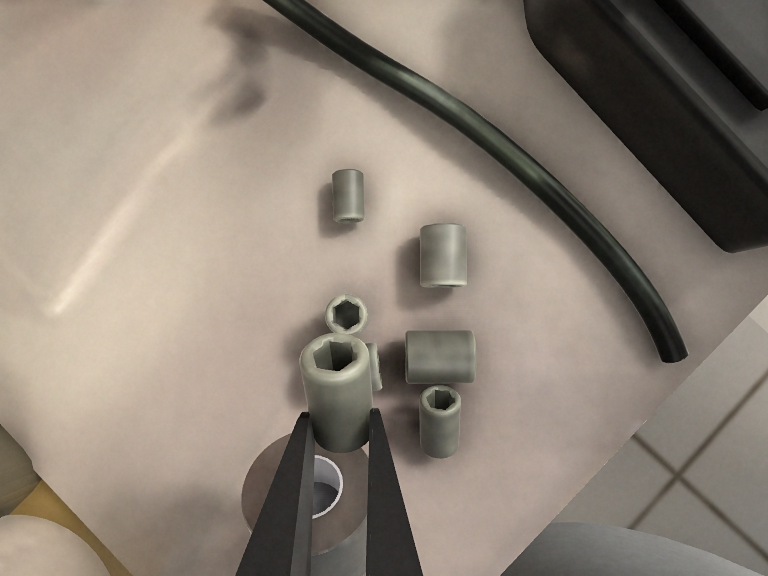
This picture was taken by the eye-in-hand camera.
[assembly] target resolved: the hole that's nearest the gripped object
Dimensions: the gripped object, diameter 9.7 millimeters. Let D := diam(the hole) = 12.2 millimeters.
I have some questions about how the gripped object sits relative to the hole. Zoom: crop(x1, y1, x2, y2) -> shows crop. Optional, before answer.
crop(200, 256, 520, 576)
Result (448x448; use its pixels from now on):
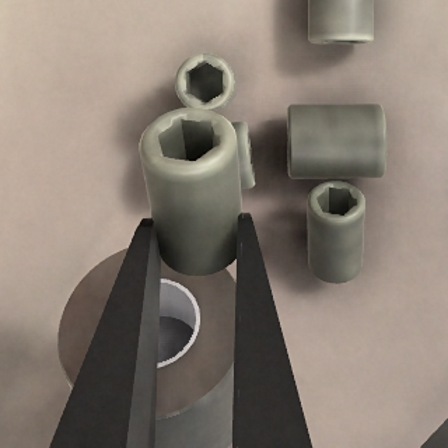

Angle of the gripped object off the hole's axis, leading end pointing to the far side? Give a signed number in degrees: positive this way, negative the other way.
-5

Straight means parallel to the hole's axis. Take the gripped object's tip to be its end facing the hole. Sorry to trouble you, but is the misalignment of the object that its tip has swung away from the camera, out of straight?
No

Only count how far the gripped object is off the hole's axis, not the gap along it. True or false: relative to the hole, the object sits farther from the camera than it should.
False

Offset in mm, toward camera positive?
6.5 mm

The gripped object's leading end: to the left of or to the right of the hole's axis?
right

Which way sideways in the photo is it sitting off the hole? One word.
right
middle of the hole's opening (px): (152, 321)
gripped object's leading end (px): (201, 243)
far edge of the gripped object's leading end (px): (194, 210)
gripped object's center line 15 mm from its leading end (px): (188, 147)
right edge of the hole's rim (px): (195, 311)
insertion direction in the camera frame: [0.02, 0.74, 0.67]
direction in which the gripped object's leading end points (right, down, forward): [0.04, 0.80, 0.60]
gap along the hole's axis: 26.1 mm
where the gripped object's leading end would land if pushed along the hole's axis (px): (215, 352)
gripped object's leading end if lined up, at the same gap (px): (126, 211)
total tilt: 5°
